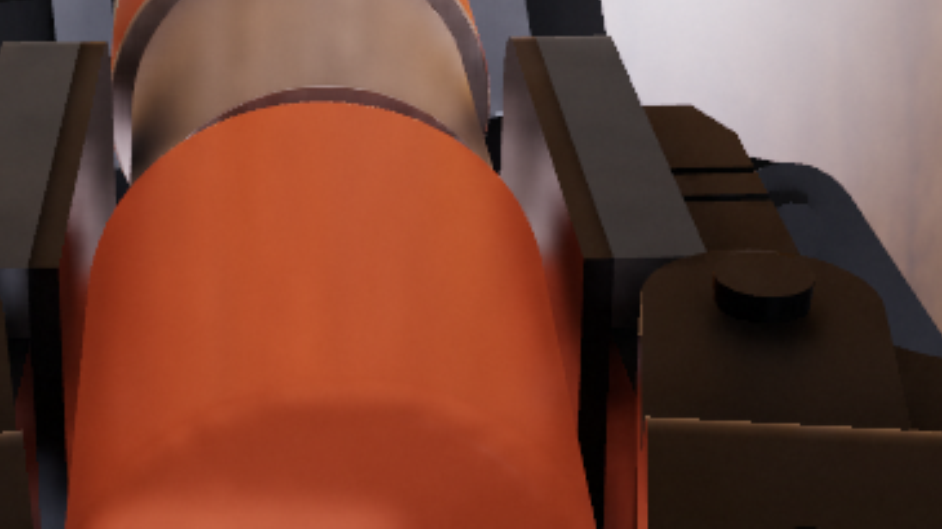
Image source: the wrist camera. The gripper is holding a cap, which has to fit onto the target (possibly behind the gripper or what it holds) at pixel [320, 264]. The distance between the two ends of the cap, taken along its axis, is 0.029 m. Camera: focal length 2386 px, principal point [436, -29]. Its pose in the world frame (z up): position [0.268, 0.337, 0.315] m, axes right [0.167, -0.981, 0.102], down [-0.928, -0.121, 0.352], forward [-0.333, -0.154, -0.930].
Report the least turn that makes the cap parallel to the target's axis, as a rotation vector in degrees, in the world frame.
[1, 4, 0]
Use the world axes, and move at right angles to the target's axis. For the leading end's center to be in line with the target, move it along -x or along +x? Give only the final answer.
-x
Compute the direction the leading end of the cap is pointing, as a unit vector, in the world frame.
[0.07, -0.02, -1.00]
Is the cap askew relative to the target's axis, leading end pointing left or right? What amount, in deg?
1.9° right
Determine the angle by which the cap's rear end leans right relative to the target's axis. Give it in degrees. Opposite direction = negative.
-1.9
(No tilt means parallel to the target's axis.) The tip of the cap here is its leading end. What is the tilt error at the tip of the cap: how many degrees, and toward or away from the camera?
3.7° toward the camera
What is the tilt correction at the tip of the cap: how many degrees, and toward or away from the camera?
3.7° away from the camera
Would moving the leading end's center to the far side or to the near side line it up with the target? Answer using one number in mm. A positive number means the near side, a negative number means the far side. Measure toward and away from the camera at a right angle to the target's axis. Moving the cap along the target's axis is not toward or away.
-0.8
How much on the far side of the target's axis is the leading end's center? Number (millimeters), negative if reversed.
-0.8
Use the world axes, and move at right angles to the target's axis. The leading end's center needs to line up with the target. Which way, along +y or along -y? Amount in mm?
0.6 mm -y
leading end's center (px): [317, 302]
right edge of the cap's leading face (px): [543, 278]
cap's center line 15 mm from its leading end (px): [325, 454]
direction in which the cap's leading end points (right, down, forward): [-0.07, -0.42, 0.91]
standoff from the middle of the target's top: 6.3 mm
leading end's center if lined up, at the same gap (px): [326, 313]
